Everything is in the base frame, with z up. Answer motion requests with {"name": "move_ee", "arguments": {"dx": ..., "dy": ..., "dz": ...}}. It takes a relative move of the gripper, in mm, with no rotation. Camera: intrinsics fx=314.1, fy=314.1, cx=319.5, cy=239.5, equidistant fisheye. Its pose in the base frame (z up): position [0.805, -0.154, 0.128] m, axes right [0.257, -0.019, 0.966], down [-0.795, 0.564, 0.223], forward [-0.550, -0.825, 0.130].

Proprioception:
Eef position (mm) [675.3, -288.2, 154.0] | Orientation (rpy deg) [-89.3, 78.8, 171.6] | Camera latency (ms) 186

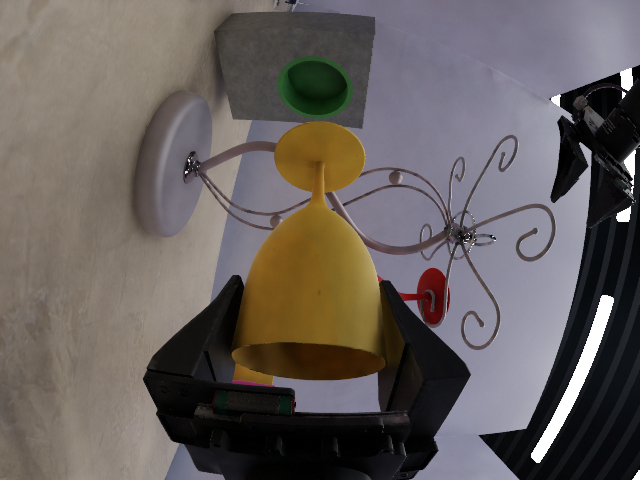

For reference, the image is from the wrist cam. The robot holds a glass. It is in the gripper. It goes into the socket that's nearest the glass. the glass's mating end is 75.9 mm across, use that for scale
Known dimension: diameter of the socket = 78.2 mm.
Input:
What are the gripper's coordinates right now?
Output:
[675.3, -288.2, 154.0]
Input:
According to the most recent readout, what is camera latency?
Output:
186 ms
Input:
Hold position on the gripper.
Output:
{"name": "move_ee", "arguments": {"dx": 0.0, "dy": 0.0, "dz": 0.0}}
